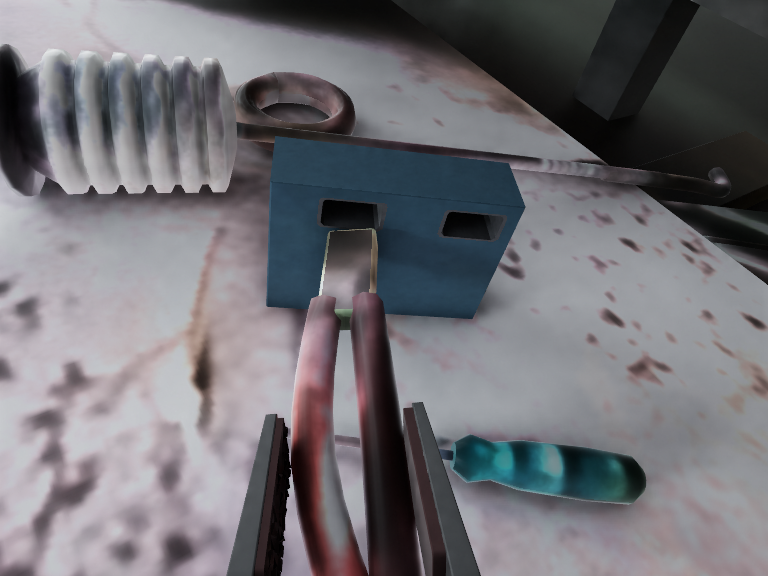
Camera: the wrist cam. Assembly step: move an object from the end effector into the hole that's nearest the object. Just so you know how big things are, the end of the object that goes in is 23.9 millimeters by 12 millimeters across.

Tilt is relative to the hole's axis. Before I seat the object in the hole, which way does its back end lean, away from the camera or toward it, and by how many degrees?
Toward the camera, by 5 degrees.
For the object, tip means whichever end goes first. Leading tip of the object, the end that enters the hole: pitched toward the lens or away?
Away
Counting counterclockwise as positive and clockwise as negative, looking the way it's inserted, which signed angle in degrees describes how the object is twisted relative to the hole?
15°
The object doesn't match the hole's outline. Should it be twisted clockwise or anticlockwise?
clockwise
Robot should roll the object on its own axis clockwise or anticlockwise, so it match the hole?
clockwise
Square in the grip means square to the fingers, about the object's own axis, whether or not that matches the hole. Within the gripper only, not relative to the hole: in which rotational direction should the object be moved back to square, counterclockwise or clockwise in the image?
Clockwise
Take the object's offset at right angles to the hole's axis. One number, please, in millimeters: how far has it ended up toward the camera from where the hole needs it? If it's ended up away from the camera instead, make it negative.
-11.3 mm
